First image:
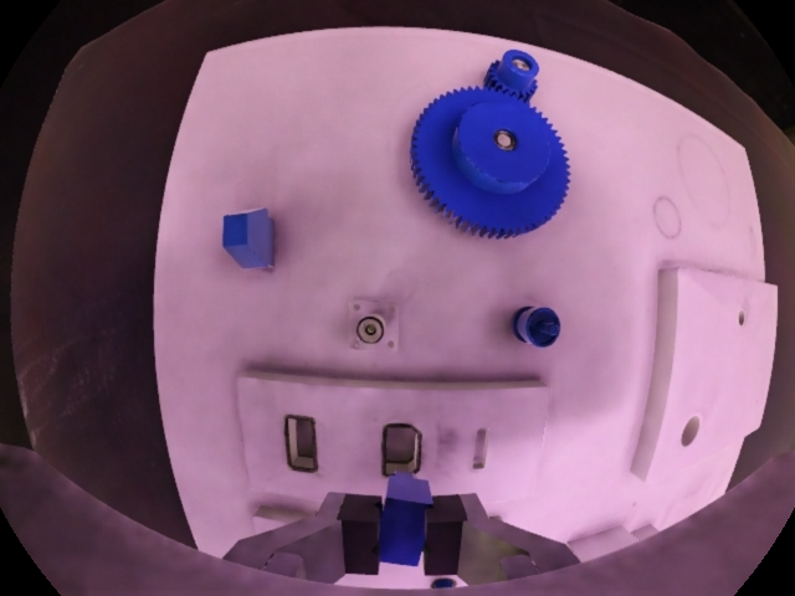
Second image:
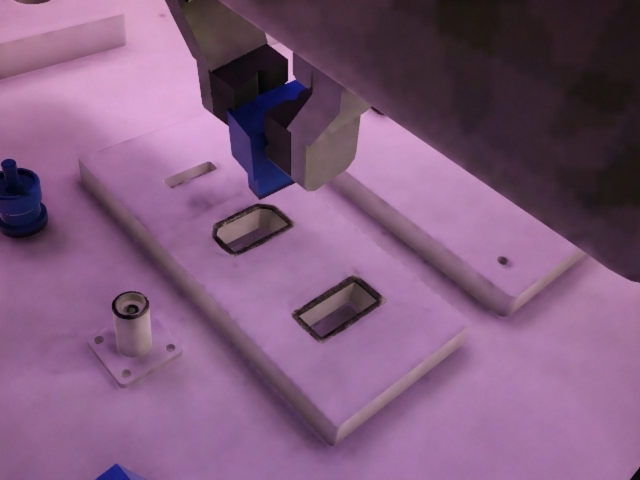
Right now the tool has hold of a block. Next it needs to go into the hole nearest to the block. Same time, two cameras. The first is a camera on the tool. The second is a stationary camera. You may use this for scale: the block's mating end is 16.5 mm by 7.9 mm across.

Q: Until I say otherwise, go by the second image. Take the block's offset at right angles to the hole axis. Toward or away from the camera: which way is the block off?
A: Away from the camera
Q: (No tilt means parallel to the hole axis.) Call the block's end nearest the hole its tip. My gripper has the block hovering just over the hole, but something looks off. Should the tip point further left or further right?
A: Further left.
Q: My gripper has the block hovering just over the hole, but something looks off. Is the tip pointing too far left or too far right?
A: Too far right.
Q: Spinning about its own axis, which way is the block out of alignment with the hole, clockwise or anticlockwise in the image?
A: It's out clockwise.
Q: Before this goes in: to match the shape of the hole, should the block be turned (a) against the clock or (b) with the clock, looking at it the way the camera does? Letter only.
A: a
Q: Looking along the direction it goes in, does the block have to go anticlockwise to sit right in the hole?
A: Yes
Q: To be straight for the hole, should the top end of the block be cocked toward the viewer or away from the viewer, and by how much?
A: Away from the viewer, 8.4°
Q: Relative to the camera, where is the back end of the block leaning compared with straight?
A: Toward the camera
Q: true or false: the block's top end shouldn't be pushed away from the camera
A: false
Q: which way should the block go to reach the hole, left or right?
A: left
